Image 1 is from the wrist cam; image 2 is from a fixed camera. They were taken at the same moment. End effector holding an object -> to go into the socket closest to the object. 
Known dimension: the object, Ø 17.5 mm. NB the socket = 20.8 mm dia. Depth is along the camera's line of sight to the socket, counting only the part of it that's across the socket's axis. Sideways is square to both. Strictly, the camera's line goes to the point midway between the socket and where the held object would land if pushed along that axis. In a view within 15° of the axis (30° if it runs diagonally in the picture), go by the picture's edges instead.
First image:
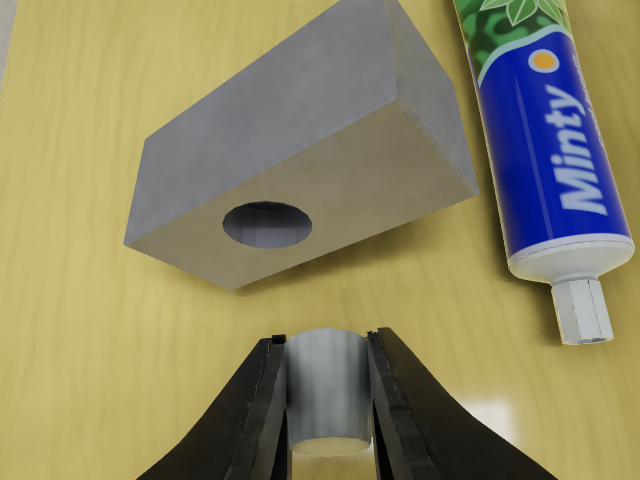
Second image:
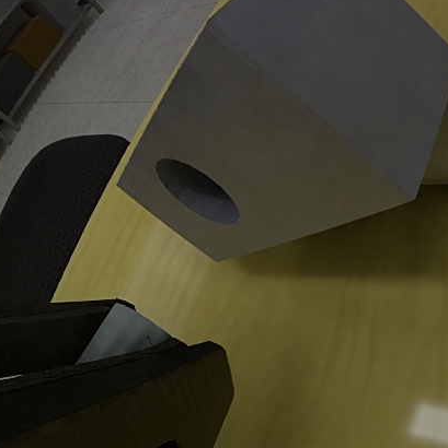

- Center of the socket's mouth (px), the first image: (267, 226)
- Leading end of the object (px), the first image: (325, 345)
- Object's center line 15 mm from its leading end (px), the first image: (329, 422)
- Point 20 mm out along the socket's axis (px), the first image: (265, 307)
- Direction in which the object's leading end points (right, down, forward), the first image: [-0.03, -0.80, 0.60]
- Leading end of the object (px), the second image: (159, 335)
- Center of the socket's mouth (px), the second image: (196, 193)
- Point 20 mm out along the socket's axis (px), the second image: (142, 272)
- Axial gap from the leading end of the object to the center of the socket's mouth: 28.9 mm
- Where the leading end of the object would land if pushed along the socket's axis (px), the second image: (242, 202)
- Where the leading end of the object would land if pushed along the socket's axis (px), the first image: (321, 223)
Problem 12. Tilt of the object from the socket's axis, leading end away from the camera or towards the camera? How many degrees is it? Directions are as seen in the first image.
Away, 6°
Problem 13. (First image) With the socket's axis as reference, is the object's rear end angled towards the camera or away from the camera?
Towards
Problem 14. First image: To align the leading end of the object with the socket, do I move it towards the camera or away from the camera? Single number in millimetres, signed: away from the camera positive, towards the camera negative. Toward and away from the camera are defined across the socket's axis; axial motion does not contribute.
1.4
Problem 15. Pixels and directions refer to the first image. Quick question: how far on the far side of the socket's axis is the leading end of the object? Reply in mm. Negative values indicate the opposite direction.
-1.4
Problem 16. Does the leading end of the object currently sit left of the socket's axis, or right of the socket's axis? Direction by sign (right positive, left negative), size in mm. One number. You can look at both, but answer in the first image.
12.4
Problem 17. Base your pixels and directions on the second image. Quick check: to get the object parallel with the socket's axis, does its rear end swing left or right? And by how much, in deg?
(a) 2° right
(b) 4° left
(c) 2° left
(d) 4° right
d
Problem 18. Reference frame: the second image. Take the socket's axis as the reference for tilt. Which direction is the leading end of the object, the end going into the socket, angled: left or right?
right
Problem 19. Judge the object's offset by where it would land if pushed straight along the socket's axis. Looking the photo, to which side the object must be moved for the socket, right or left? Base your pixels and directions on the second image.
Left
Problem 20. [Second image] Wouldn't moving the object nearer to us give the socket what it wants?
No
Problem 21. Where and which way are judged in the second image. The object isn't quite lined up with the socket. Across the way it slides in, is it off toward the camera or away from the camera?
toward
